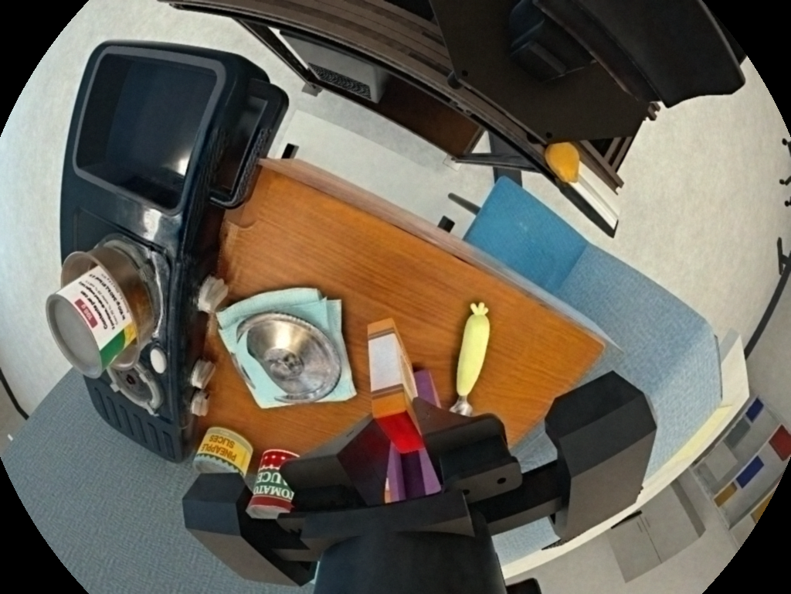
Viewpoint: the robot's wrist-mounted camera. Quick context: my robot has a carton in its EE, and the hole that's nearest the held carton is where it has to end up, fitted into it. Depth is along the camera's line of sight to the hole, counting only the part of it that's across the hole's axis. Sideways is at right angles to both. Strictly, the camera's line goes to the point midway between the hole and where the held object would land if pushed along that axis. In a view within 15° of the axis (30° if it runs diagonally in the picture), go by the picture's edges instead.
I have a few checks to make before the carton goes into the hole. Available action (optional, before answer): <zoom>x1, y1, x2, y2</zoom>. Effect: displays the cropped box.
<zoom>270, 310, 520, 560</zoom>
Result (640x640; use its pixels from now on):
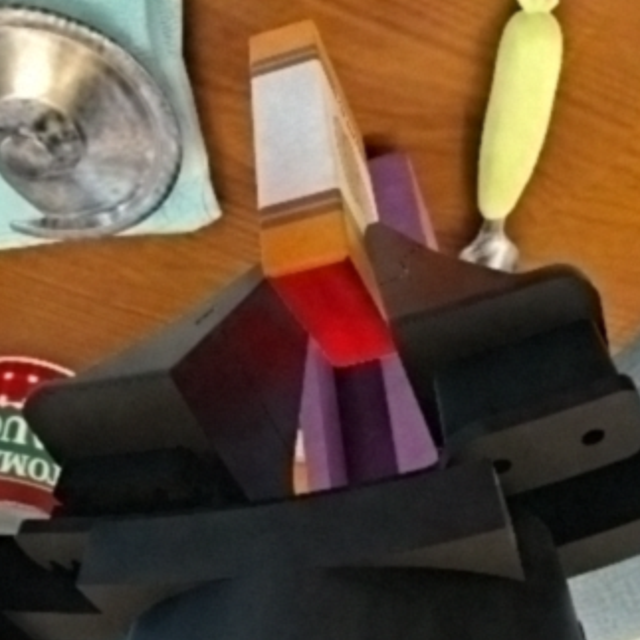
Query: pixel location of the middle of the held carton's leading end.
[350, 242]
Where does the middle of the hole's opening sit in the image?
[350, 379]
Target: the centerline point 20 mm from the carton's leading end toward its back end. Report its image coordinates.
[328, 200]
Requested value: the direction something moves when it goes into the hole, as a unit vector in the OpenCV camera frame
[0.27, 0.74, 0.61]
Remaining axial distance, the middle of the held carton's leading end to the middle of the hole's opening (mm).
32.2 mm
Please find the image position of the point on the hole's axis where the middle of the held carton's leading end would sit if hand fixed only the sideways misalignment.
[318, 340]
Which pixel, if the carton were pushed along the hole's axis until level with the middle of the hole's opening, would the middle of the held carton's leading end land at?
[376, 291]
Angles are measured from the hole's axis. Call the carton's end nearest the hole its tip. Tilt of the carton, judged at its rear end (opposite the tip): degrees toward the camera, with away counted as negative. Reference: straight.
-3°
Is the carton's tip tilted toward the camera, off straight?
Yes.
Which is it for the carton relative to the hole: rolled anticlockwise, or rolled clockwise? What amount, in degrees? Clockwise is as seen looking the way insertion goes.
anticlockwise, 1°
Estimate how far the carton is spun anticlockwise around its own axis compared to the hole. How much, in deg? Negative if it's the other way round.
1
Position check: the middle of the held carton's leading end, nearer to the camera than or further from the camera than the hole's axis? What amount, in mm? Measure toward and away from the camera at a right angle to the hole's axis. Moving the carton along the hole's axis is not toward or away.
further, 20.2 mm
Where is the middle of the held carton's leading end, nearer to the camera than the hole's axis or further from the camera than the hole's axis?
further
